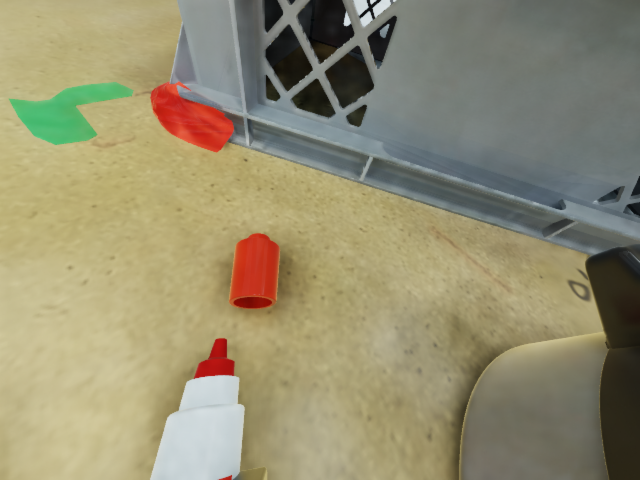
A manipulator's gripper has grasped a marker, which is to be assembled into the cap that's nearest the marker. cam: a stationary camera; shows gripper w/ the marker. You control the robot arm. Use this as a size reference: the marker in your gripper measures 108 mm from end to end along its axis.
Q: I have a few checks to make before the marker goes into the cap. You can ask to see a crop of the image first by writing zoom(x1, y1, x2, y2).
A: zoom(50, 190, 340, 480)
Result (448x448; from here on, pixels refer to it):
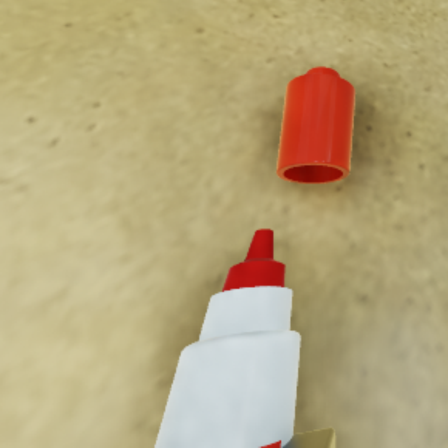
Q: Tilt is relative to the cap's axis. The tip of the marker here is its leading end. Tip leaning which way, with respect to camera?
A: Away from the camera.
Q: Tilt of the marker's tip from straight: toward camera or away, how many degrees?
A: Away, 9°
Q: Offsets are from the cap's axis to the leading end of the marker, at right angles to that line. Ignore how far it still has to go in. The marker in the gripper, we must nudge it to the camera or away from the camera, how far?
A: Away from the camera, 6 mm.
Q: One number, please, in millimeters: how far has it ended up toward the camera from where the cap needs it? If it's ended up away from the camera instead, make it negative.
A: +6 mm
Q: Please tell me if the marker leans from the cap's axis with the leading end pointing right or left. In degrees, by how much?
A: 0°
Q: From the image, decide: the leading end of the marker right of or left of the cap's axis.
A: Left
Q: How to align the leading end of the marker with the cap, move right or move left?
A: Right
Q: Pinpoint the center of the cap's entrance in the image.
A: (313, 174)
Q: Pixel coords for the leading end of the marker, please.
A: (264, 231)
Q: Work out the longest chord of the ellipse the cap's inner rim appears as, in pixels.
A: 60 px
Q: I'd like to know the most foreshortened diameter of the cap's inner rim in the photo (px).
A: 18 px
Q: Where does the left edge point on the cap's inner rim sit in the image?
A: (283, 173)
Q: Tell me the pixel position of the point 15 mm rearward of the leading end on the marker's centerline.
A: (246, 333)
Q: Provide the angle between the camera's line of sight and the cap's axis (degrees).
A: 73°
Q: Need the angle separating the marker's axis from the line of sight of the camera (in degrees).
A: 73°
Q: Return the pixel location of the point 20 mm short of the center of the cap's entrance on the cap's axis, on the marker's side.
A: (304, 274)
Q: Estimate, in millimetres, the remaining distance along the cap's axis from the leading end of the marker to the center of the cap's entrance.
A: 13 mm
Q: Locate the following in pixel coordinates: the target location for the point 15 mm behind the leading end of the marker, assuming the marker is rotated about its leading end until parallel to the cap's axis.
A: (247, 333)
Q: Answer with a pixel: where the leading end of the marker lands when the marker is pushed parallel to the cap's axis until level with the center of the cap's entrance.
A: (275, 164)
